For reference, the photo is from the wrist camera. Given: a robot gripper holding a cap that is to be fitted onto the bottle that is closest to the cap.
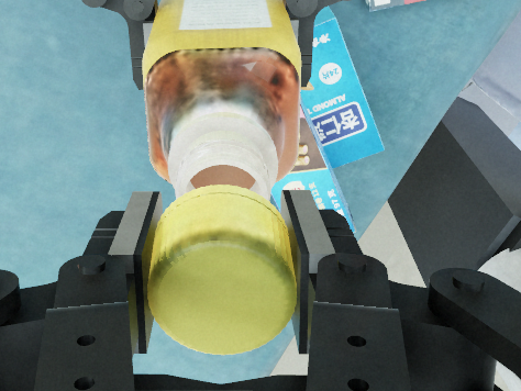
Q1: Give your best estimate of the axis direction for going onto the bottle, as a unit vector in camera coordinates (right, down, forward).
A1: [0.05, -0.42, 0.91]
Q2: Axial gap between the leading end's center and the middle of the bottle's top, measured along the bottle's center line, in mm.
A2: 28.8 mm
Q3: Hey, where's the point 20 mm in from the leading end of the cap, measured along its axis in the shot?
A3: [221, 297]
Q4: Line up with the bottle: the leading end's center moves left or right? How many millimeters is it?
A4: right, 0.4 mm
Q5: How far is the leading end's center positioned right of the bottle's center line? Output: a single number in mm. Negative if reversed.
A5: -0.4
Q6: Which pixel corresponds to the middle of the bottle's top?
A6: [222, 199]
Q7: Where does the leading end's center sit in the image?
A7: [221, 240]
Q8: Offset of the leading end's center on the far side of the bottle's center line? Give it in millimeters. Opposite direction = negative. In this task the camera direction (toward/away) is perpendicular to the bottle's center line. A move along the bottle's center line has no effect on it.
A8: -6.0
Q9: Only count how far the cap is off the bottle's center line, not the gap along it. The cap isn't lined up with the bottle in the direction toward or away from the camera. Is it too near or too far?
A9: Too near
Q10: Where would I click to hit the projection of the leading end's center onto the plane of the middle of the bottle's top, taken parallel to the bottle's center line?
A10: [221, 180]
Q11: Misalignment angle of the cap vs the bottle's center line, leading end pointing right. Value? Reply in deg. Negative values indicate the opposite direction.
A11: 0
